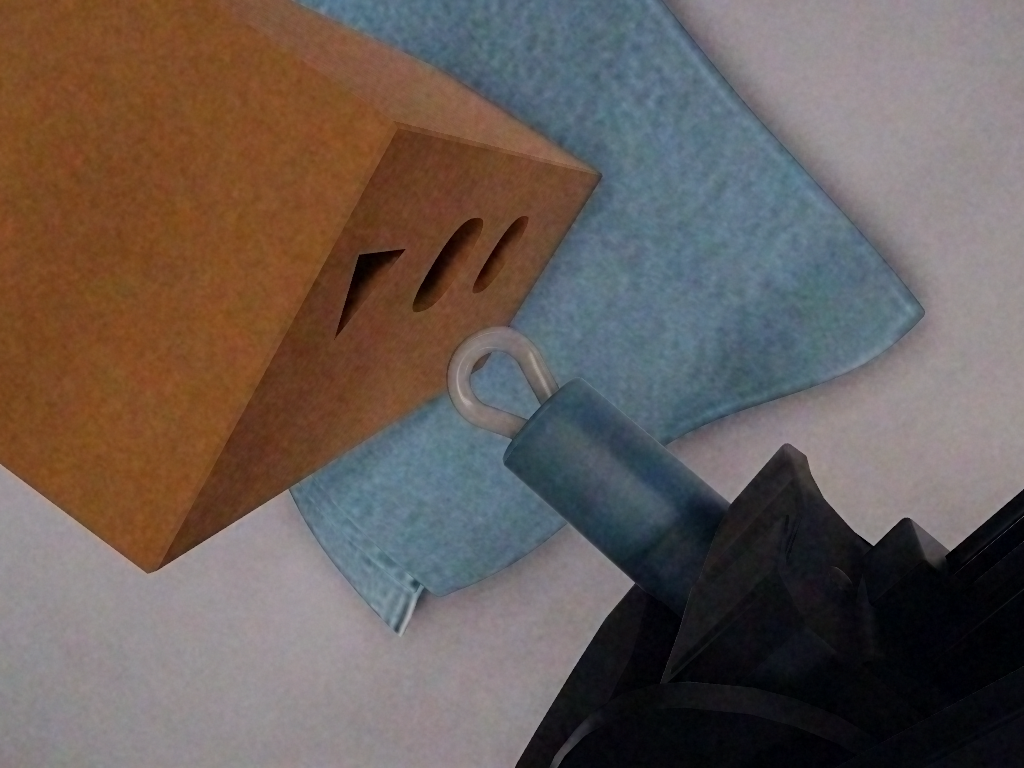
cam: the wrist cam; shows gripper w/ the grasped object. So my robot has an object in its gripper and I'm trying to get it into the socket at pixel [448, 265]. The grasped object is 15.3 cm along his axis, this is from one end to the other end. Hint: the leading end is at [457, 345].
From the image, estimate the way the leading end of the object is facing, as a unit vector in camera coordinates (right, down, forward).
[-0.75, -0.65, 0.09]

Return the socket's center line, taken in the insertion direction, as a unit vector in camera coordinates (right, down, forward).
[-0.82, -0.56, 0.10]

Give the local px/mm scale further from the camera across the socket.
1.6

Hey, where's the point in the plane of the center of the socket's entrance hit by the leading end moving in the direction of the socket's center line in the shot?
[385, 296]

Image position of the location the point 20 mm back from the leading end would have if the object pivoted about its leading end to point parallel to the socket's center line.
[595, 440]

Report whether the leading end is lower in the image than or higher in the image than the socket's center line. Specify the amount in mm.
8.0 mm lower

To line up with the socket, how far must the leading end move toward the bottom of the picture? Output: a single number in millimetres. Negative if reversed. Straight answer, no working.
-8.0

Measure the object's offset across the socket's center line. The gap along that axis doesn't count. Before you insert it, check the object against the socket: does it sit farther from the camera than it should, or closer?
Closer

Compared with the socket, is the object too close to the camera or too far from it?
Too close

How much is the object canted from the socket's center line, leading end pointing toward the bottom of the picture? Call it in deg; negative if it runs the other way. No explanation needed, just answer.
-6

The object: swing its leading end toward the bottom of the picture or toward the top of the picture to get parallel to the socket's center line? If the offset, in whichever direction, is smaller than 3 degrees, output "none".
down
